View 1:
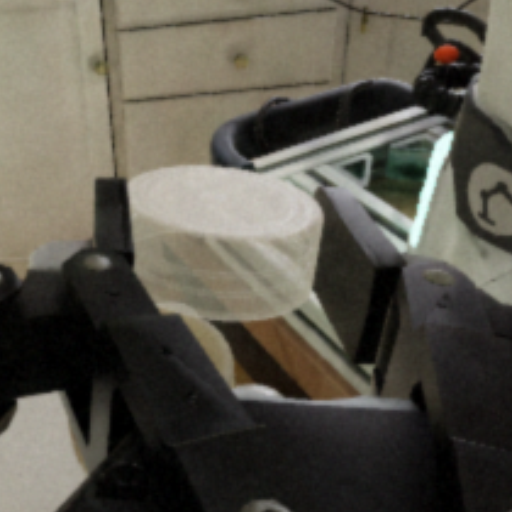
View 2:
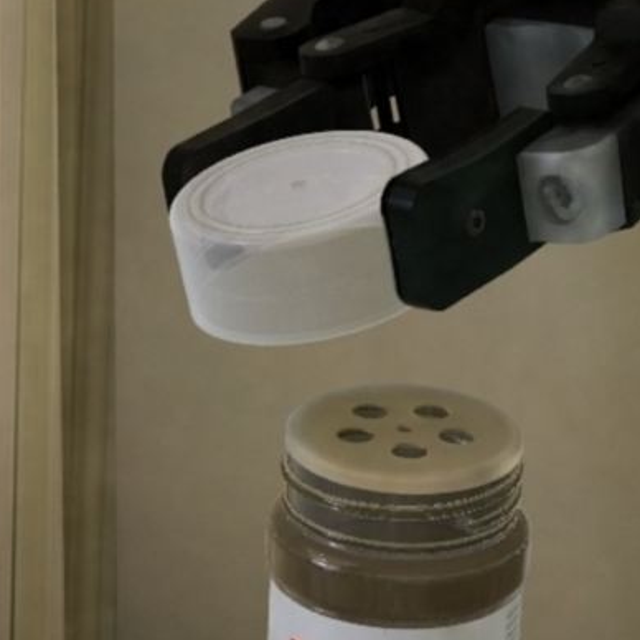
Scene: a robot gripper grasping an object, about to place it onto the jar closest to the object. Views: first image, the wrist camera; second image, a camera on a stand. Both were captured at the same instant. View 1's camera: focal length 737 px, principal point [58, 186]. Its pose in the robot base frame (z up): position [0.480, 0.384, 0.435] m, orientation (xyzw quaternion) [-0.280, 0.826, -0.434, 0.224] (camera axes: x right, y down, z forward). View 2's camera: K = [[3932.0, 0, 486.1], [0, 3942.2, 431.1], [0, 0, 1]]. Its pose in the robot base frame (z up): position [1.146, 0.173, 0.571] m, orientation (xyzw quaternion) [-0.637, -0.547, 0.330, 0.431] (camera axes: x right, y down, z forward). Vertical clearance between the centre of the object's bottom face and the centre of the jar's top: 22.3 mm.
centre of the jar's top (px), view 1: [150, 358]
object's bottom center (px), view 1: [211, 270]
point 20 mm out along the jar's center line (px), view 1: [144, 295]
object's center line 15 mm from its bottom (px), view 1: [218, 210]
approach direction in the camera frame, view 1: [0.13, 0.84, 0.52]
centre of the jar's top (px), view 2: [404, 427]
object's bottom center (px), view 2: [320, 283]
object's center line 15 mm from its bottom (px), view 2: [302, 201]
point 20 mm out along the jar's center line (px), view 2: [409, 316]
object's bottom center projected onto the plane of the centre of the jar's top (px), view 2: [316, 407]
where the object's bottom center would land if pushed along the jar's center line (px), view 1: [213, 341]
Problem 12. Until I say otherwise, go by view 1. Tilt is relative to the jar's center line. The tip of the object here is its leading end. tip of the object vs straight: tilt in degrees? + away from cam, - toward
-11°
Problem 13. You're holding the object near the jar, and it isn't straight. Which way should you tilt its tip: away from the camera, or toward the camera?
away
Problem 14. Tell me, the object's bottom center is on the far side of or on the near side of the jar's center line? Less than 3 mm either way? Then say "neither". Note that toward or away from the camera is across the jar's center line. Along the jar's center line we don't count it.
far side
